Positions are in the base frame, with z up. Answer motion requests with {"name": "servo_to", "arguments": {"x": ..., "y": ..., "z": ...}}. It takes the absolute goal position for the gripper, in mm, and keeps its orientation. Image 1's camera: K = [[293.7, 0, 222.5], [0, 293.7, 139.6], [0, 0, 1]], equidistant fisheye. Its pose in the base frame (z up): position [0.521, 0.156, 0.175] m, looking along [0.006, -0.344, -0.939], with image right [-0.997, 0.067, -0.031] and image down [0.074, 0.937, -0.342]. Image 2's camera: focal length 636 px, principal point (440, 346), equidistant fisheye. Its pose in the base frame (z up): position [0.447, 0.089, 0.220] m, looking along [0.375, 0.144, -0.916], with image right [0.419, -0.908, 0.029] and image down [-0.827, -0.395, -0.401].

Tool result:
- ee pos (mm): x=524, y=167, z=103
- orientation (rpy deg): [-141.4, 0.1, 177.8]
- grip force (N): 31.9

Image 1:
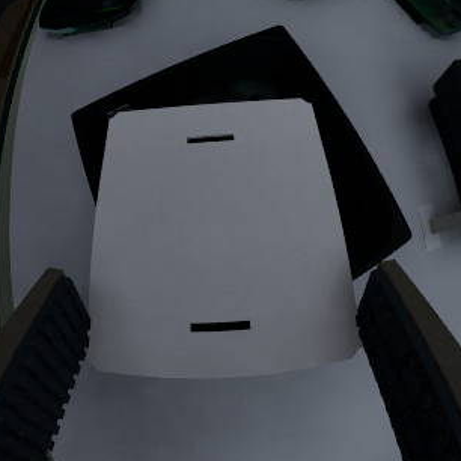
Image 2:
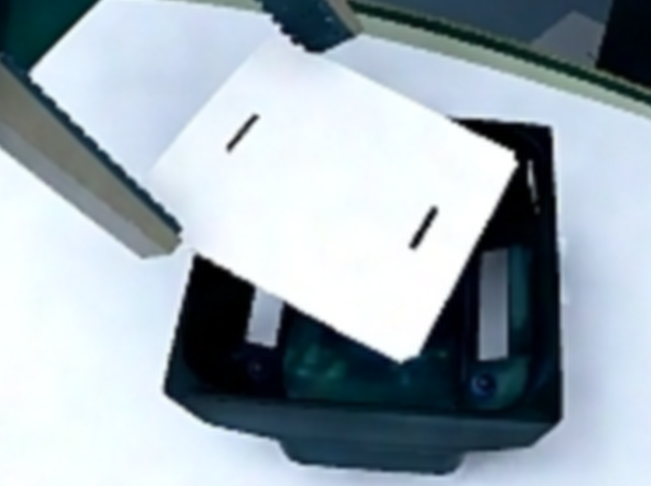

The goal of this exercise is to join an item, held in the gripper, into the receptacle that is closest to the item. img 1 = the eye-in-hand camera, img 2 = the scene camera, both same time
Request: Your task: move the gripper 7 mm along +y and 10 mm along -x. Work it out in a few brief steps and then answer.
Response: Now at x=524, y=167, z=103
Move by x=-10, y=7, z=0
x: 524 - 10 = 514
y: 167 + 7 = 174
z: 103 + 0 = 103
So: {"name": "servo_to", "arguments": {"x": 514, "y": 174, "z": 103}}
